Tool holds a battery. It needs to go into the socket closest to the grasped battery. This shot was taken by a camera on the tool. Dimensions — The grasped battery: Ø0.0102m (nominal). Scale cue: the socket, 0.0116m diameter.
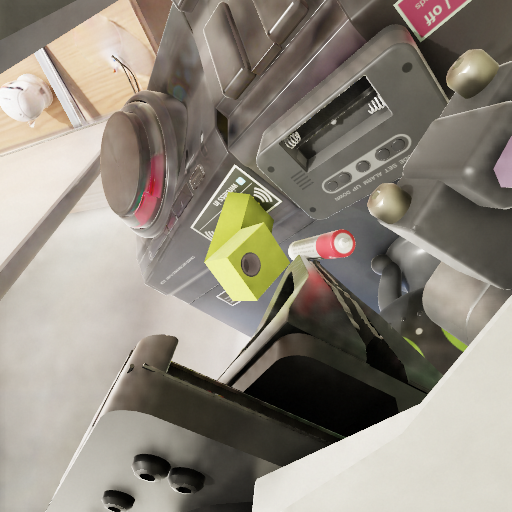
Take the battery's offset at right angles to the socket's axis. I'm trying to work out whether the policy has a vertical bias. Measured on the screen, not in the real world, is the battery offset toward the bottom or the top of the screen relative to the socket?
Top
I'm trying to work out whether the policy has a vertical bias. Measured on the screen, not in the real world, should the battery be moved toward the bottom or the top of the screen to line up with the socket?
Bottom
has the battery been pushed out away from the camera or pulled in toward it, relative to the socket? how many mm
pushed out away from the camera, 8.9 mm
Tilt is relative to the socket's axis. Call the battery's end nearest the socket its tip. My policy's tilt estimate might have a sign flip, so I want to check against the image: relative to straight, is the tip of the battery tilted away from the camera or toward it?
The tip is tilted away from the camera.
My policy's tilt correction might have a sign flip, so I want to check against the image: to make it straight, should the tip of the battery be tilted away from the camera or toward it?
The tip should be tilted toward the camera.
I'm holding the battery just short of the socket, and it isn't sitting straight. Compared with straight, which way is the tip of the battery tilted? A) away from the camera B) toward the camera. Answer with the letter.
A
